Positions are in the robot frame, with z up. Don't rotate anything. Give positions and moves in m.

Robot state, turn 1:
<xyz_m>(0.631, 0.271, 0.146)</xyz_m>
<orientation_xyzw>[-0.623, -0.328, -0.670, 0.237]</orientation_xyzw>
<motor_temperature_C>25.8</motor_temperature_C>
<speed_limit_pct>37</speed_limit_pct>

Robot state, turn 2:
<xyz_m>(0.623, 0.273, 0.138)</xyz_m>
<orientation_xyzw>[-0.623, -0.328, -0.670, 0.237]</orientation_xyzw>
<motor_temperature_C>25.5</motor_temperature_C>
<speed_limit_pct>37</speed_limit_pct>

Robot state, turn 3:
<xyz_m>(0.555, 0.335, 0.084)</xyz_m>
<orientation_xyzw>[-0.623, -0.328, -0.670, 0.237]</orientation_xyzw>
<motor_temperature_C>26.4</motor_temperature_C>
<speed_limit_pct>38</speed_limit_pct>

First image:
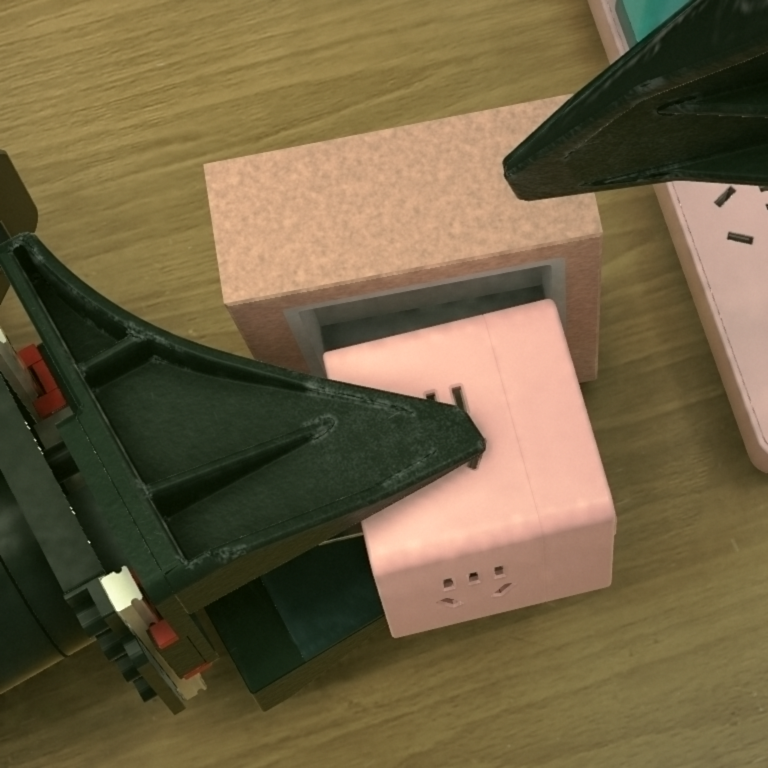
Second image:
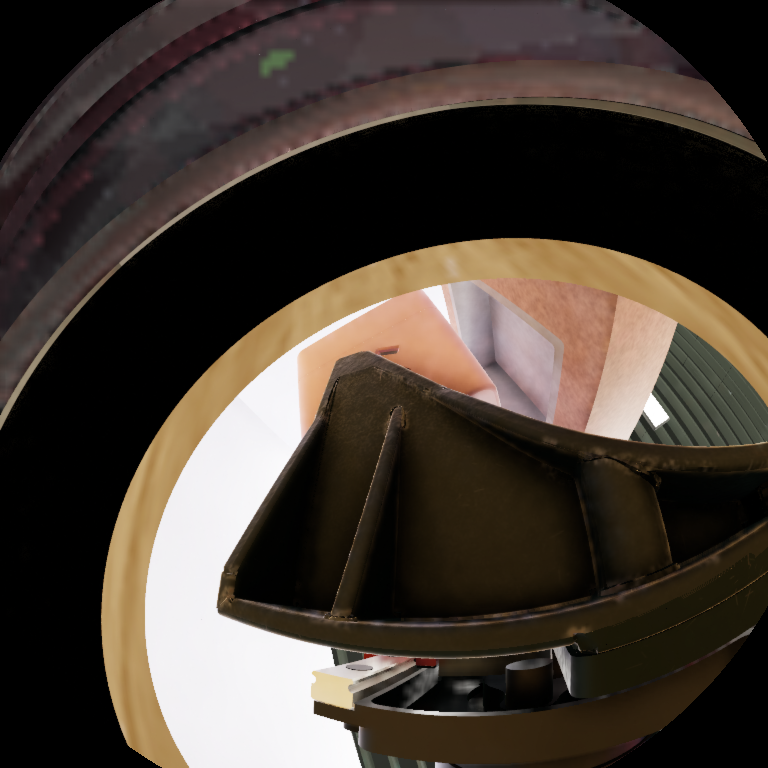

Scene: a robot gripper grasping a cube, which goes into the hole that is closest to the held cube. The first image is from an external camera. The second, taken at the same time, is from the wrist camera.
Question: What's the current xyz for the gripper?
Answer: (0.555, 0.335, 0.084)
